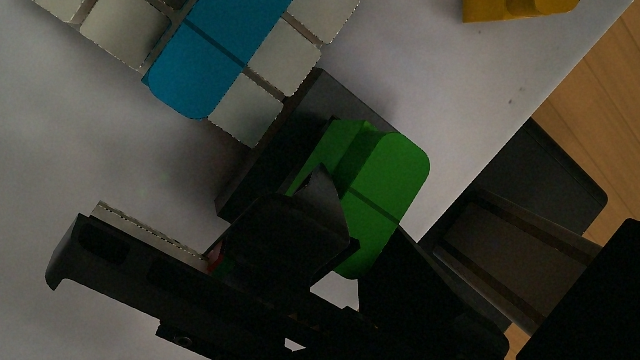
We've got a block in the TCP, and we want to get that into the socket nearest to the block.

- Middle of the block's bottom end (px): [323, 185]
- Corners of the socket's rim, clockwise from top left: [333, 113], [378, 148], [308, 243], [259, 213]
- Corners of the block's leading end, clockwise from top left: [333, 118], [376, 150], [313, 249], [266, 221]
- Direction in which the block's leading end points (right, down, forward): [-0.34, -0.13, 0.93]
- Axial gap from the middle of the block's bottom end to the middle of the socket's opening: 12.3 mm
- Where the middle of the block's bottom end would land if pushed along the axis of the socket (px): [316, 178]
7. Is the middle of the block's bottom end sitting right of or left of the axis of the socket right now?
Left
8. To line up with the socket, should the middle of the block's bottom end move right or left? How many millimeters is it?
Right, 1.9 mm
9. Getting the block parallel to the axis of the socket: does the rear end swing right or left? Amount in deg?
Left, 4 degrees
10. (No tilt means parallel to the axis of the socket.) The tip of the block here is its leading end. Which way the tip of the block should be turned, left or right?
It should be turned to the right.
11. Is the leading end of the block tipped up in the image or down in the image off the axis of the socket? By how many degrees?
Down, 9 degrees
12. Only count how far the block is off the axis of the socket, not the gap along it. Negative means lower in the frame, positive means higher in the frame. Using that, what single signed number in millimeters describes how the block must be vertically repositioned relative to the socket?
-1.5 mm
